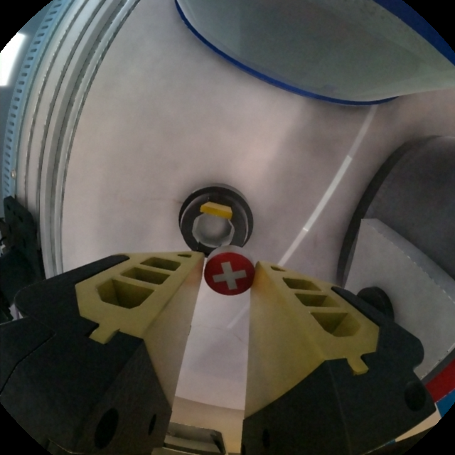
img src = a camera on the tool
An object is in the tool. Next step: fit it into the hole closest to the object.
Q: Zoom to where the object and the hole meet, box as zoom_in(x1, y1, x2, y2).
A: zoom_in(160, 180, 300, 320)
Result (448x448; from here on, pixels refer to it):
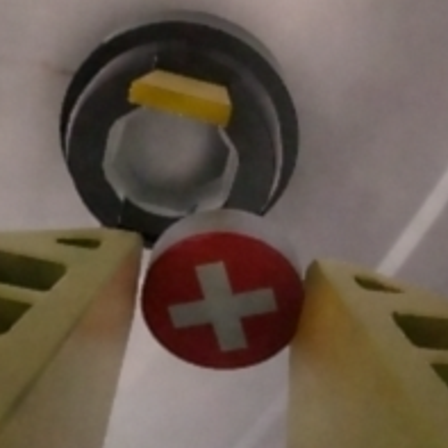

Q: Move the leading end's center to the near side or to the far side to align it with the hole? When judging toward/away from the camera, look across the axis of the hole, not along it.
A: far side

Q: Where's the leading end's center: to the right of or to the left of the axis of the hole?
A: right

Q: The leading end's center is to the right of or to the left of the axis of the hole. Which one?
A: right

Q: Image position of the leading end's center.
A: (224,277)

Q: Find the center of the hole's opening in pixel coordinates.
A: (167,173)

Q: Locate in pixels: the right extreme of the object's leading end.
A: (299,290)

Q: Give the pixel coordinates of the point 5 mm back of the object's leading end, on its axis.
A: (223,296)

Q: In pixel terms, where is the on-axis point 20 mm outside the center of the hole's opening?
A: (152,223)

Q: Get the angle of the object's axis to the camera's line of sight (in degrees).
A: 32

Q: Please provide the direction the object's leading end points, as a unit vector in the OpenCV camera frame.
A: [0.05, -0.35, 0.94]

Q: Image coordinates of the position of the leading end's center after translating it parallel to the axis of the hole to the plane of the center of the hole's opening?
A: (233,167)

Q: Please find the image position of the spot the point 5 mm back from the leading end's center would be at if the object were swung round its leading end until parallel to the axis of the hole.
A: (222,297)
